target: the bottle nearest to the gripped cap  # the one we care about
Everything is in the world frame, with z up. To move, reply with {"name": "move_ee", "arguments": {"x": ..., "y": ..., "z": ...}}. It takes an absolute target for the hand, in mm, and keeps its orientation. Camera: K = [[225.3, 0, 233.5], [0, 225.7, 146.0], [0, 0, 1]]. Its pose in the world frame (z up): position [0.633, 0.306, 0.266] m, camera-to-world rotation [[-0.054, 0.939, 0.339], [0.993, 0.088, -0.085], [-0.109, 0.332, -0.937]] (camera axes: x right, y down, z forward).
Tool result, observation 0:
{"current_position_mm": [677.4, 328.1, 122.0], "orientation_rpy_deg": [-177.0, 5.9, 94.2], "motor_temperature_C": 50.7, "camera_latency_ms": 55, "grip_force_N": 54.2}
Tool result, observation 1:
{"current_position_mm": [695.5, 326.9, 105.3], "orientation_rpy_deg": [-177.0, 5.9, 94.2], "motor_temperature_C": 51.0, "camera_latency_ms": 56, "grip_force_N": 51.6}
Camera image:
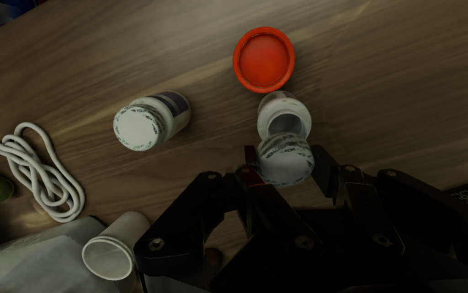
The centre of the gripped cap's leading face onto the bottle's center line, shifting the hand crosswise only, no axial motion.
{"name": "move_ee", "arguments": {"x": 683.3, "y": 330.3, "z": 105.3}}
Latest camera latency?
56 ms
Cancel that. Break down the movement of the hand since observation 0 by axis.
[18.1, -1.2, -16.7]
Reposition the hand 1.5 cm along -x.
{"name": "move_ee", "arguments": {"x": 680.5, "y": 326.9, "z": 105.3}}
